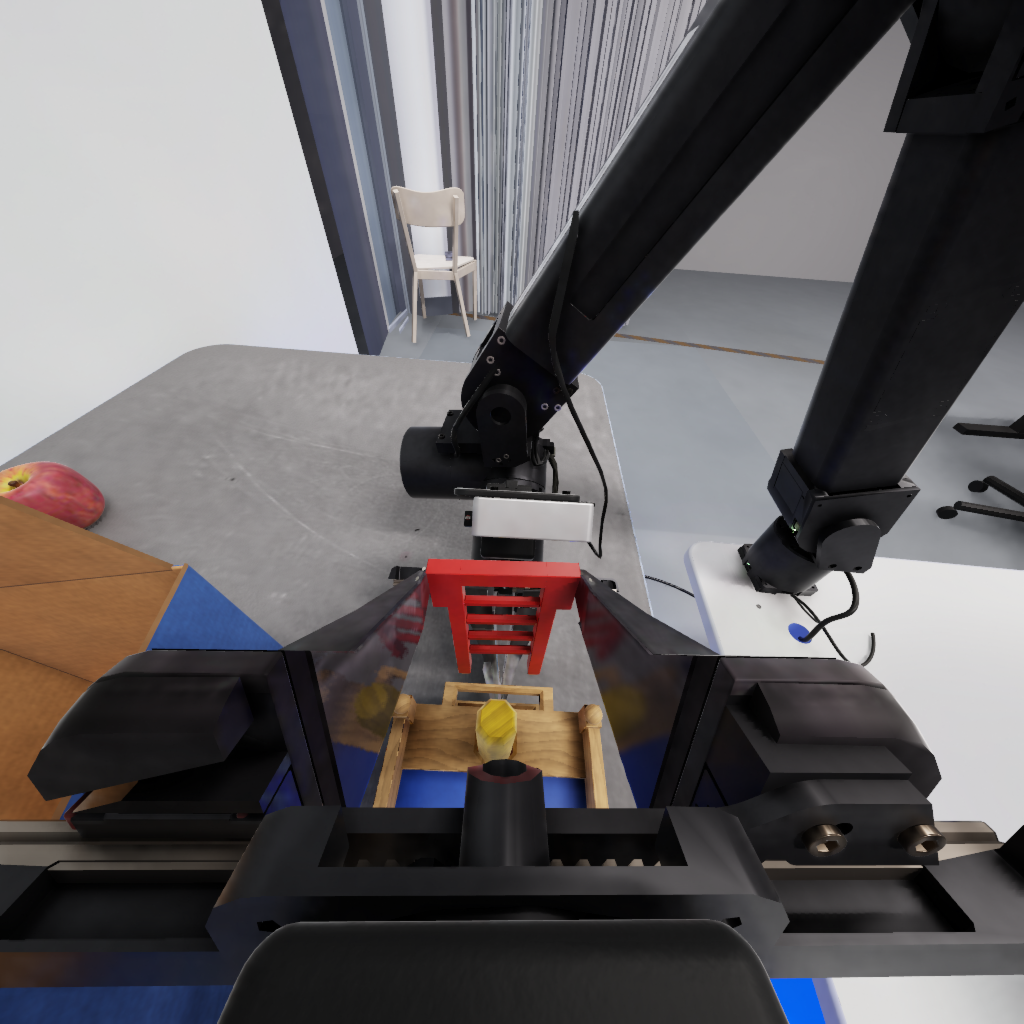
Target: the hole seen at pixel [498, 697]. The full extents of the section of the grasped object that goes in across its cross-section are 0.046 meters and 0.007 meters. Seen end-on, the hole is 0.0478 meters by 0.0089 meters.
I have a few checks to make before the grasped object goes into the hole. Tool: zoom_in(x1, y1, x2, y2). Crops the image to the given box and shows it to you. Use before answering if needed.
zoom_in(380, 520, 620, 760)
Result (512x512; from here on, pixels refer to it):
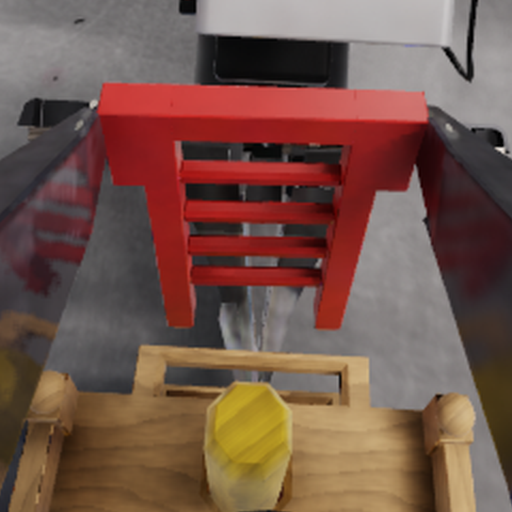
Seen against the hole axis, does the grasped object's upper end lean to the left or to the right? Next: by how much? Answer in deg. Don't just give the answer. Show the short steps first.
Lower end at (254, 321)
50 mm back along its center line: (258, 236)
If it were straight, that would be at (258, 247)
The difference has a component of 1.6 px to the left
At about 4.46 px/mm, that's 1.6 / 4.46 = 0.4 mm
Its upper end leans asin(0.4 / 50) = 0° that way
Answer: 0°
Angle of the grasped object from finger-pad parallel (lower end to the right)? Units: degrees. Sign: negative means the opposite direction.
-1
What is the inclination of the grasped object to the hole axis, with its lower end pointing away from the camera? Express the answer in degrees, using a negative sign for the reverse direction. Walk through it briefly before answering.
If it were straight, the grasped object would be seen about 17° from end-on
It's seen about 21° from end-on
Its upper end leans 21 - 17 = 4° further from the camera, so its lower end points nearer to the camera
Answer: -4
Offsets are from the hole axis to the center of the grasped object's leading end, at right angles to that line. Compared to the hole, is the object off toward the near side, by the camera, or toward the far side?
Toward the far side, 13.7 mm.
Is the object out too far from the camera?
Yes
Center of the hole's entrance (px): (252, 379)
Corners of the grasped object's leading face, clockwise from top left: (174, 311), (333, 314), (334, 332), (172, 329)
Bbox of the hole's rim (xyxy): [156, 354, 346, 405]
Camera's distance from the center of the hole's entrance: 22.1 cm
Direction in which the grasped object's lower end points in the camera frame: [-0.04, 0.71, 0.70]
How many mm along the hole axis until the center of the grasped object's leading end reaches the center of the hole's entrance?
Unclear when looking along the axis: about 0 to 11 mm. A side view would help.
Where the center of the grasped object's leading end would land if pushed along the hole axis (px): (253, 324)
